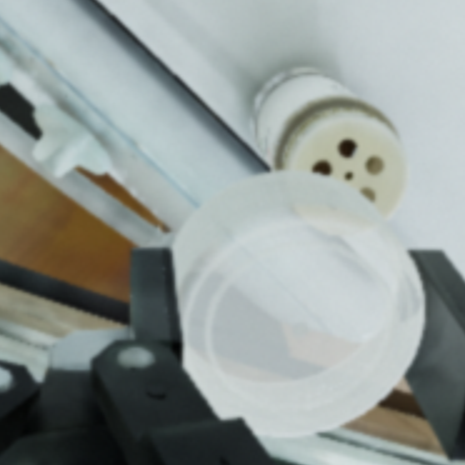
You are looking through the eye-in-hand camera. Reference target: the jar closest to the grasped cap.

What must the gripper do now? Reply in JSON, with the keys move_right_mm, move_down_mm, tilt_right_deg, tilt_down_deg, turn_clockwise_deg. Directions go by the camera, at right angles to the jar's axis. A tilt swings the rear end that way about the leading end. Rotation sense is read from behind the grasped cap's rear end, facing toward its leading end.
{"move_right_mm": 36.8, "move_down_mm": 9.2, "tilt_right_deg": -3, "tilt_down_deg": -6, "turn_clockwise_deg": 0}

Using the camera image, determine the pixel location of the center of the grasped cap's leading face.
(282, 284)

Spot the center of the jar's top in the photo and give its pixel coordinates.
(349, 176)

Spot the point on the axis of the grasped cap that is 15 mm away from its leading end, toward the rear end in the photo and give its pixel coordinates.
(297, 322)

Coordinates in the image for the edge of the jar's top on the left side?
(286, 176)

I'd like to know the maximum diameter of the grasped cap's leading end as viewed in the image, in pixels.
240 px

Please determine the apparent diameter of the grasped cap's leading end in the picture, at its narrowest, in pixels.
211 px

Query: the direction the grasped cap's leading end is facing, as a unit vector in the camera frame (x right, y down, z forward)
[-0.01, -0.31, 0.95]

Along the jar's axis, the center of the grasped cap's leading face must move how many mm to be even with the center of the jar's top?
Unclear at this size: roughly 117 to 148 mm. A closer look would help.

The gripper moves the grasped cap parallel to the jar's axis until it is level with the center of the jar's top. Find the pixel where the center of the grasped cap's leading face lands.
(233, 146)
